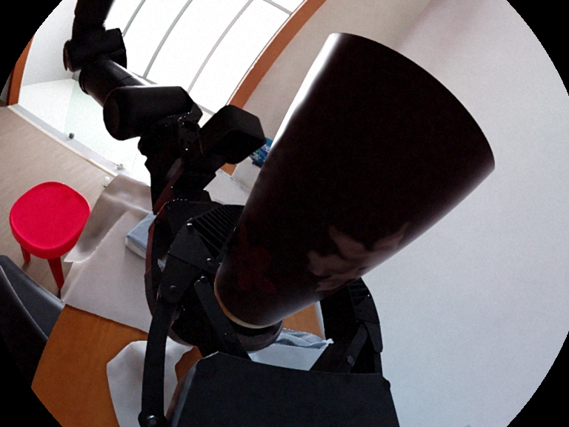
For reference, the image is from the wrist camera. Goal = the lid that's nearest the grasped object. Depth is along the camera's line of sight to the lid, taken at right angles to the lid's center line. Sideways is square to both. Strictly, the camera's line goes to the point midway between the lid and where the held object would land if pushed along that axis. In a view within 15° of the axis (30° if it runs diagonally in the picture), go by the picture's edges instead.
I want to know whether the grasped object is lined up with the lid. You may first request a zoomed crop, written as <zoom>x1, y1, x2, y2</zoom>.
<zoom>110, 50, 440, 380</zoom>
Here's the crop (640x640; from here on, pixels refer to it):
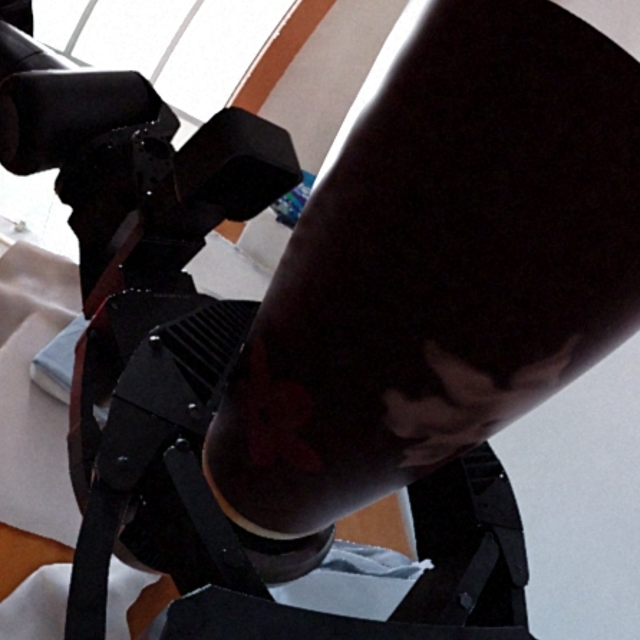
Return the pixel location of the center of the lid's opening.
(262, 483)
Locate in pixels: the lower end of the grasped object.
(274, 468)
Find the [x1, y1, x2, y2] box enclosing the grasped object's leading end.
[201, 405, 340, 540]
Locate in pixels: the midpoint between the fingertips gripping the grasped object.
(336, 351)
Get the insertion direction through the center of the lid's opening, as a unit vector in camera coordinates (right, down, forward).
[-0.56, 0.73, 0.39]
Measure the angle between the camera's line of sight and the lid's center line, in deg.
42°
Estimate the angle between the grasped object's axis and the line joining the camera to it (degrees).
32°
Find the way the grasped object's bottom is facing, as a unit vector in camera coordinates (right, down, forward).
[-0.47, 0.66, 0.59]
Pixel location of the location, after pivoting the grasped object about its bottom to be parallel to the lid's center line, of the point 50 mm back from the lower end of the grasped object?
(340, 395)
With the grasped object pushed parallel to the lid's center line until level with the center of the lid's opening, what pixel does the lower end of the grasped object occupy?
(261, 483)
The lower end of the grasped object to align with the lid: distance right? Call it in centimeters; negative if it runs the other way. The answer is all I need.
0.04
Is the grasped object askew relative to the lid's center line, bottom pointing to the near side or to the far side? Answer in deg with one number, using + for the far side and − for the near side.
13
